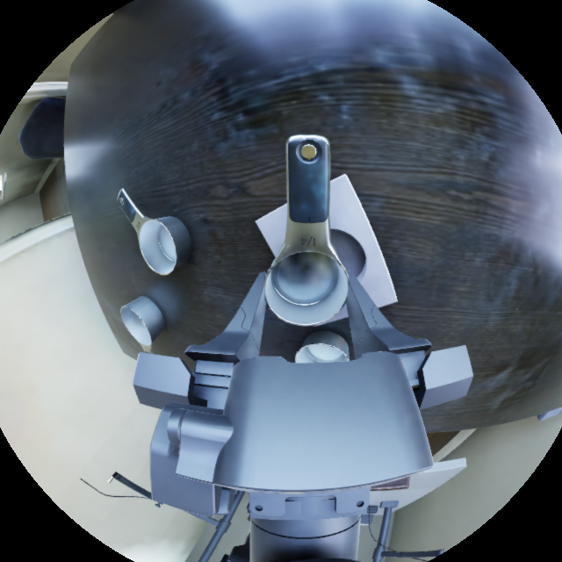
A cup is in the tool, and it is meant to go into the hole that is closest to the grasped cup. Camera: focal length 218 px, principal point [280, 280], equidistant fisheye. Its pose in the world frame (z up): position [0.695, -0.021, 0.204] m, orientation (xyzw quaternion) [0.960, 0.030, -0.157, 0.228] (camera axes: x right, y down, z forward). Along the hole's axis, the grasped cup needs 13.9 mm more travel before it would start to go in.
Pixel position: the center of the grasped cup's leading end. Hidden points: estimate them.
[304, 275]
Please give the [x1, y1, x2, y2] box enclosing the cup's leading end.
[270, 242, 338, 304]
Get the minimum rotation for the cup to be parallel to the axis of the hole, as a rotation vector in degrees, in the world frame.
[0, -16, 0]
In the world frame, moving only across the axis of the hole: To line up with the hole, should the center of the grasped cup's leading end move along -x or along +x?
+x
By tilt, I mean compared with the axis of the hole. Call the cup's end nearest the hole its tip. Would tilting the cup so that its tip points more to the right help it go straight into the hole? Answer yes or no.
yes
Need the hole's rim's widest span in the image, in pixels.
70 px
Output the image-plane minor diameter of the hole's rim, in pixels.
65 px
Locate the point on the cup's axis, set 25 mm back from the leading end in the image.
[307, 291]
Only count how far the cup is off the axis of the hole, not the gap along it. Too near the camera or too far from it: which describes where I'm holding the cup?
Too far from it.
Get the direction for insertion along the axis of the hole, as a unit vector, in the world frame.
[0.00, 0.00, -1.00]
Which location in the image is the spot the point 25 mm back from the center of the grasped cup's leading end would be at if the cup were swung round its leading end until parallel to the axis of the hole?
[296, 290]
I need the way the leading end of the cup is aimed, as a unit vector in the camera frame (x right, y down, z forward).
[0.04, -0.45, 0.89]
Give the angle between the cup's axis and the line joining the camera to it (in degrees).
26°
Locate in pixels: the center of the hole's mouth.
[331, 263]
